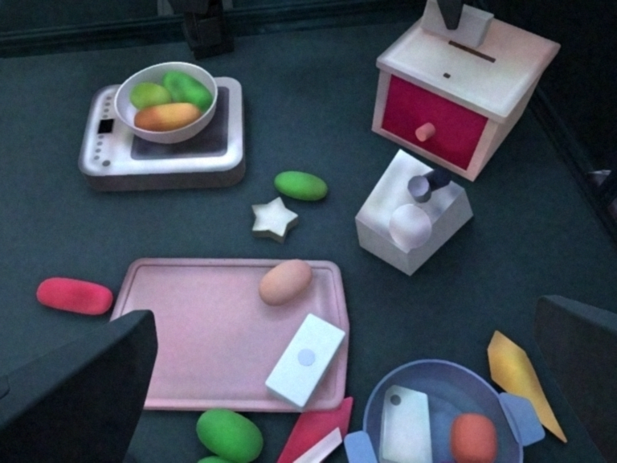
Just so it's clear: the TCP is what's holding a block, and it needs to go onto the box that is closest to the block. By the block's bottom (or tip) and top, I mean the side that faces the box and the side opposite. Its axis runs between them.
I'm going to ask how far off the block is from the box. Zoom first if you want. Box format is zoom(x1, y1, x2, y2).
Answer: zoom(220, 0, 570, 350)
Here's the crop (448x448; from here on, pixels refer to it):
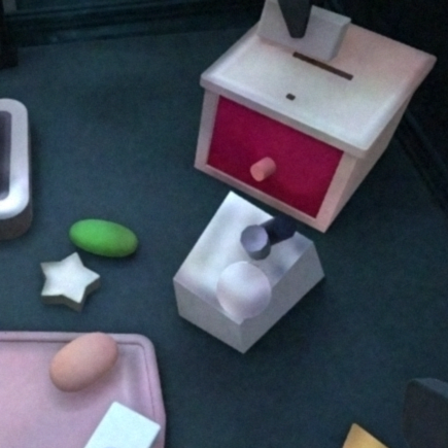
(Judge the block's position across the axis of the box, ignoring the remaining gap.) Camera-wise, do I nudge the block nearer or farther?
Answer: nearer
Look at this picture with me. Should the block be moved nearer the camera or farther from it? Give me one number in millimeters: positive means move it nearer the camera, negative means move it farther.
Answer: +16.8 mm
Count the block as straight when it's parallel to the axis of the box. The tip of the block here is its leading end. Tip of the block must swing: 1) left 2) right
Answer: 2
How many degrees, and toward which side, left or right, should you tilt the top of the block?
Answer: 3 degrees, left
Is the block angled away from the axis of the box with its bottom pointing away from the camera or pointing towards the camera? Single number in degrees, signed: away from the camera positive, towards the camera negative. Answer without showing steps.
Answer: -15
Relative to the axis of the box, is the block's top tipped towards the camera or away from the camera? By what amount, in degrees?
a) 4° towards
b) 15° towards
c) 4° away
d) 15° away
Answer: d
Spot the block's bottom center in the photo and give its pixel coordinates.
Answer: [296, 45]
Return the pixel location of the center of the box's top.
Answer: [320, 66]
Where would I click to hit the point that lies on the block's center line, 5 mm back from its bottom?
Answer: [298, 39]
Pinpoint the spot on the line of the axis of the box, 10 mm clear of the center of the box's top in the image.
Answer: [323, 56]
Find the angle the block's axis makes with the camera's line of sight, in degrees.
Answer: 71°
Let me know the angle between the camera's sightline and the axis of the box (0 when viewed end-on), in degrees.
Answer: 55°
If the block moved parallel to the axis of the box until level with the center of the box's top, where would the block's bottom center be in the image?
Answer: [295, 49]
